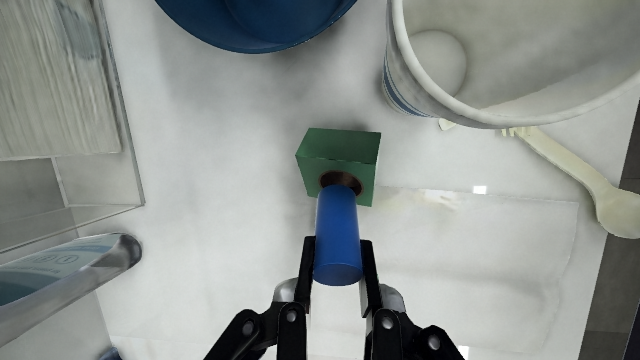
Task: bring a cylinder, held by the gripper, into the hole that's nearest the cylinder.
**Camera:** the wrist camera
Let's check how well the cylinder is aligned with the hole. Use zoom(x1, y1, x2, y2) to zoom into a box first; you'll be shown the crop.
zoom(270, 120, 460, 310)
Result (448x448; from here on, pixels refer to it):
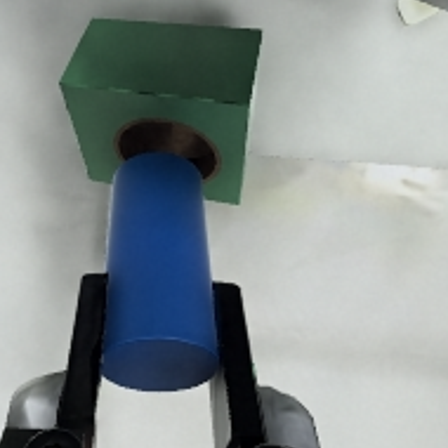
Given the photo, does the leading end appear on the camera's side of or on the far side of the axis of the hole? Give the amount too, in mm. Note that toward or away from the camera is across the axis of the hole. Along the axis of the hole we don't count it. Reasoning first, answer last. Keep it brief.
Leading end at [157, 183], hole at [166, 155]
Gap along the axis ≈ 9.7 mm
Pushed straight in, it lands at [163, 160]
Its miss has a component of 6.3 px away from the camera
Scale that way ≈ 1.72 px/mm
Offset = 6.3 / 1.72 = 3.7 mm
Answer: 3.7 mm to the far side
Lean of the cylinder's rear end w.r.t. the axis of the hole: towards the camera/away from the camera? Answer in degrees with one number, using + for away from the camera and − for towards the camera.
-12
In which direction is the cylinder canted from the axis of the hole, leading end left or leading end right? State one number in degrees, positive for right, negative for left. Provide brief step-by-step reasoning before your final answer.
Leading end at [157, 183]
50 mm back along its center line: [158, 326]
If it were straight, that would be at [113, 332]
The difference has a component of 40.3 px right
At about 3.84 px/mm, that's 40.3 / 3.84 = 10.5 mm
Its rear end leans asin(10.5 / 50) = 12° that way, so its leading end points left
Answer: -12
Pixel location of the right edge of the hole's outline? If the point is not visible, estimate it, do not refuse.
[214, 169]
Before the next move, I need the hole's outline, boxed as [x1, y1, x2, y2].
[118, 121, 216, 184]
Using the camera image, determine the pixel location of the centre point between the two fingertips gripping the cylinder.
[157, 295]
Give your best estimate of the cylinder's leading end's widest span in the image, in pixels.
90
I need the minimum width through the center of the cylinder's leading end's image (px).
61
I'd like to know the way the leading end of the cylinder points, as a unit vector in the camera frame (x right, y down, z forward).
[0.05, -0.66, 0.75]
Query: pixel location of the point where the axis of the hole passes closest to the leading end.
[159, 178]
